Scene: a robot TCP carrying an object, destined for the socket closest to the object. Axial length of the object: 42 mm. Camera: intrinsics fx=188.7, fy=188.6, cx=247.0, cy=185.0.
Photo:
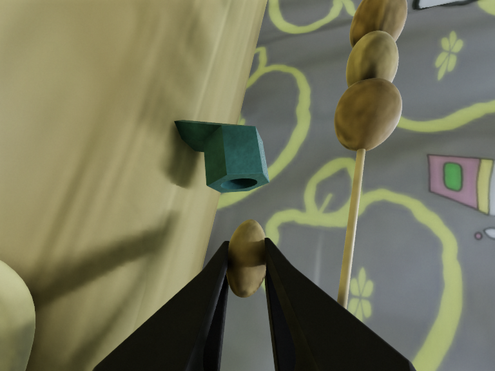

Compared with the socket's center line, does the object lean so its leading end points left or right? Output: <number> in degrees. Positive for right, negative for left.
13.3

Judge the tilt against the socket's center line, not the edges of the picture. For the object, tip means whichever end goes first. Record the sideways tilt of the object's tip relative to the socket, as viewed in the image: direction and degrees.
Right, 13.3°

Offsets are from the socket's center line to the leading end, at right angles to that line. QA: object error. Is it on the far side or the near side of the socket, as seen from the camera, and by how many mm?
Far side, 4.9 mm

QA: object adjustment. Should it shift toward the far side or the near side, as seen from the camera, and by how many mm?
Near side, 4.9 mm

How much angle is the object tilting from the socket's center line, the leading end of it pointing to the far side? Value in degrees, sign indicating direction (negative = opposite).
20.3

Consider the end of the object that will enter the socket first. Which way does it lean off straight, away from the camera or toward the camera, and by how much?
Away from the camera, 20.3°

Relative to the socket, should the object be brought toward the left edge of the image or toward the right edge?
It should be brought toward the left edge.

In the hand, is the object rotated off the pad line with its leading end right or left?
right

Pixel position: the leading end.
(251, 220)

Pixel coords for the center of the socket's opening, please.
(239, 184)

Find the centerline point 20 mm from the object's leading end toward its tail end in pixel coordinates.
(248, 252)

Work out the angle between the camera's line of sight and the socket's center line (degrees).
72.4

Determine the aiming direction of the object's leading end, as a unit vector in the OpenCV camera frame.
[0.12, -0.80, 0.59]

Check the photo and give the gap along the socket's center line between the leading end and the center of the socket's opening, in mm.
22.9

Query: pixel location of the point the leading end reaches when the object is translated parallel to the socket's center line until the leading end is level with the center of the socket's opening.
(247, 185)
